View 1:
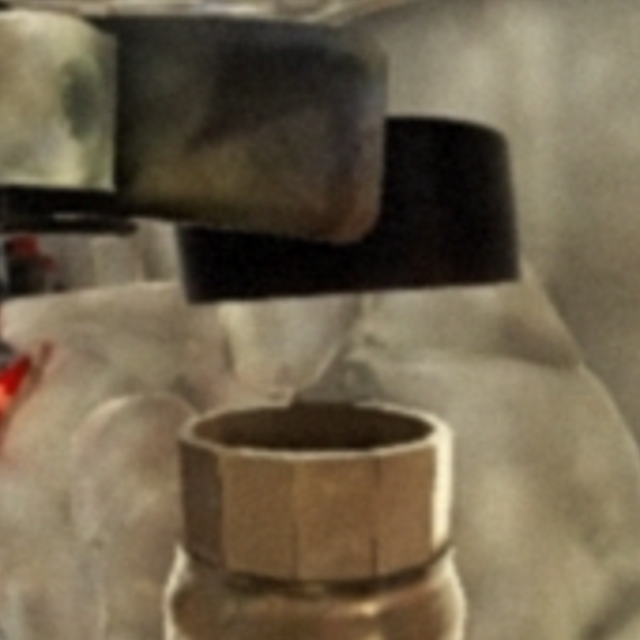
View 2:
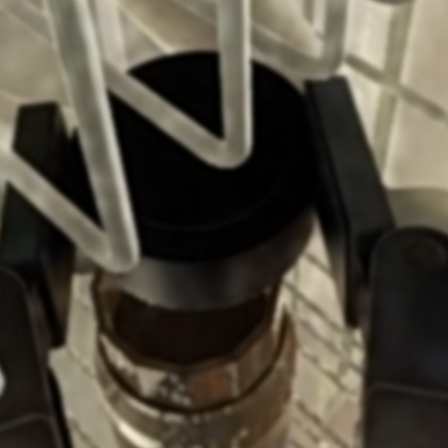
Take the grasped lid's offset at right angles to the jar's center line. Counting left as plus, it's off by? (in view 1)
-5.7 mm
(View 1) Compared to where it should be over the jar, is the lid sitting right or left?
right
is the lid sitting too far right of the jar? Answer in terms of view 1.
yes
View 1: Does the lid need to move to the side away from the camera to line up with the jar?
Yes
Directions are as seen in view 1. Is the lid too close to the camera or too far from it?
Too close
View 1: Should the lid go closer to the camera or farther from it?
Farther
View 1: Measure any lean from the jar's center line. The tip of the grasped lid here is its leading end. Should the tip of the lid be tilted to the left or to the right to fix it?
The tip should be tilted to the left.
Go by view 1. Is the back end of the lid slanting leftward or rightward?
It slants leftward.
